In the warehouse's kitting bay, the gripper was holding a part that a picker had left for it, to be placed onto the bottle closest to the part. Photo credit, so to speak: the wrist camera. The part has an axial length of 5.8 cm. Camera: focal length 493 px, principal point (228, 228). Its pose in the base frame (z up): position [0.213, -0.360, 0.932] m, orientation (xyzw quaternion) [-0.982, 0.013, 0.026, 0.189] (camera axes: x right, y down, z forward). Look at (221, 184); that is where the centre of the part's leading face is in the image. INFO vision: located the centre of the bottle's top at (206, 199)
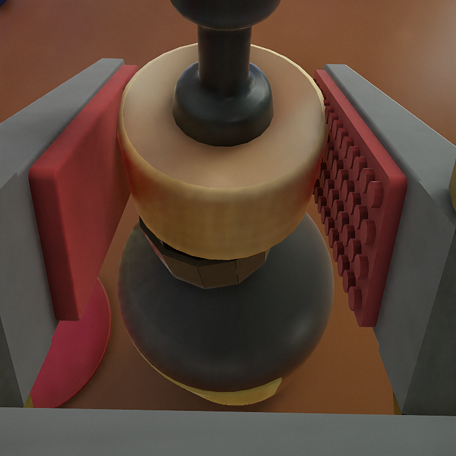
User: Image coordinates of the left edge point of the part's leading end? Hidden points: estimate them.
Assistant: (132, 195)
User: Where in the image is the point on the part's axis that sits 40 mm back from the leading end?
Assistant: (224, 16)
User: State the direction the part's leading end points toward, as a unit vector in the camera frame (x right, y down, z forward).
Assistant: [-0.02, 0.52, 0.85]
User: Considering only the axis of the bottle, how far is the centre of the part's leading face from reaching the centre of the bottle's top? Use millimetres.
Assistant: 6.5 mm
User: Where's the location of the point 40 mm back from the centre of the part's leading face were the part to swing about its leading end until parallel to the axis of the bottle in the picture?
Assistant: (201, 51)
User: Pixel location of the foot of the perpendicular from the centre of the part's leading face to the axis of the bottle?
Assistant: (203, 185)
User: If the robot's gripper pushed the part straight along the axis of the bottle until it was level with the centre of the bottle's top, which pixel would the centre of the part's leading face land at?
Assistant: (223, 197)
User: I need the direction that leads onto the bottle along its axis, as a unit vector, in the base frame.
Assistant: [0.00, 0.00, -1.00]
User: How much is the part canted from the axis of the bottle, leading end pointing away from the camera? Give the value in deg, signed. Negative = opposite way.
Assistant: -9
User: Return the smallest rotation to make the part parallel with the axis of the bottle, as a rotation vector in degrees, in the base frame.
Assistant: [10, -5, 0]
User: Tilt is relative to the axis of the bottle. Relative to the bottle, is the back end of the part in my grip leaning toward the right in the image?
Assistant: Yes
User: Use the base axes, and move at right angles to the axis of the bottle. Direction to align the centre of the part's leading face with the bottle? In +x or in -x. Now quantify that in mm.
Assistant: -x, 3.9 mm
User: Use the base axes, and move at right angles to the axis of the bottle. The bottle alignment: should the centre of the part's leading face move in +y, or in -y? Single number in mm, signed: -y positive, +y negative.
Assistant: 0.2
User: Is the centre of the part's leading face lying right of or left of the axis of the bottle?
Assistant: Right
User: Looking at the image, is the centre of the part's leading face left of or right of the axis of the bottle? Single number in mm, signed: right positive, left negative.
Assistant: 3.9
